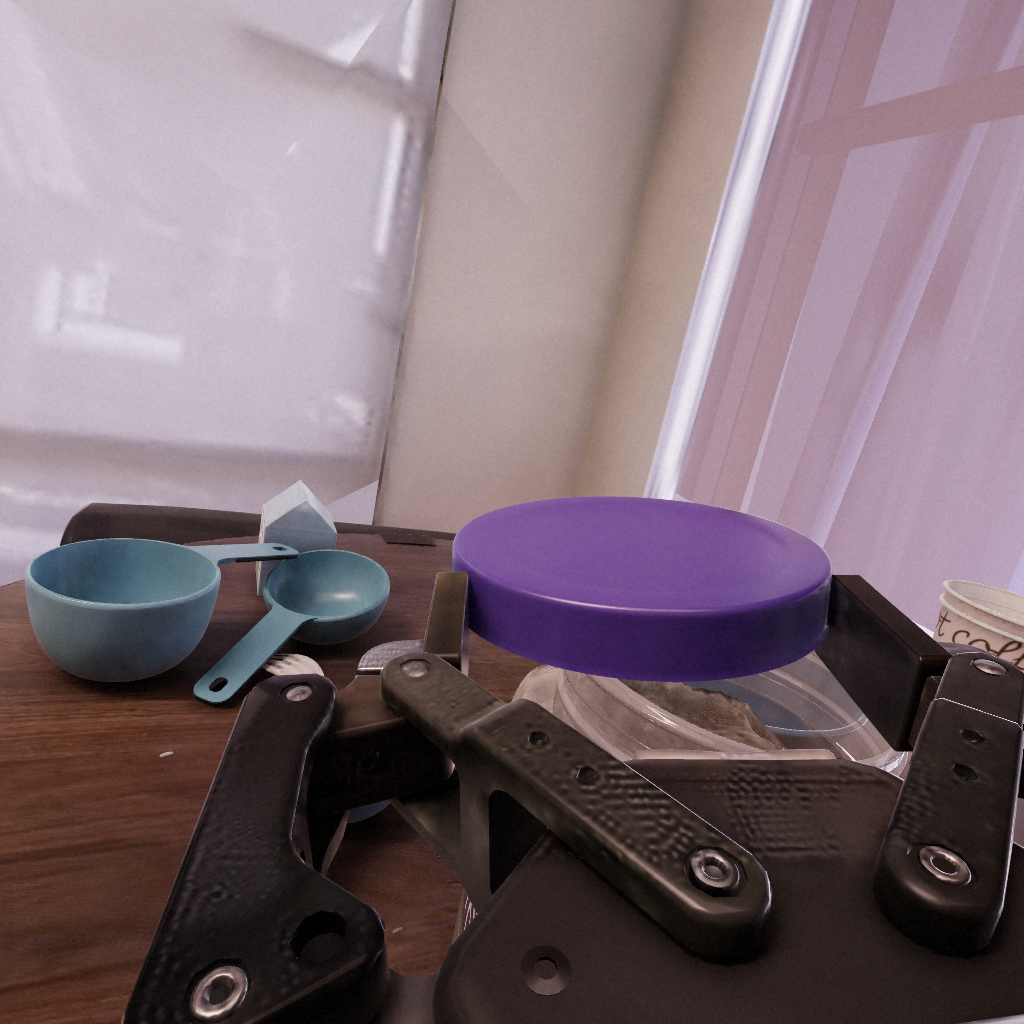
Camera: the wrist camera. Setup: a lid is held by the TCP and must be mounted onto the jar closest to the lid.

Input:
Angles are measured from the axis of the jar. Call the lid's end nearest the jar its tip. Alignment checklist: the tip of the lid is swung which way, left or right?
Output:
right

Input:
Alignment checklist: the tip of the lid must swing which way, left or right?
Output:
left

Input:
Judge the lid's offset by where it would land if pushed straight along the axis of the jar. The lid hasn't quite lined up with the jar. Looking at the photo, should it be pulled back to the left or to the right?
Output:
It should be pulled back to the right.
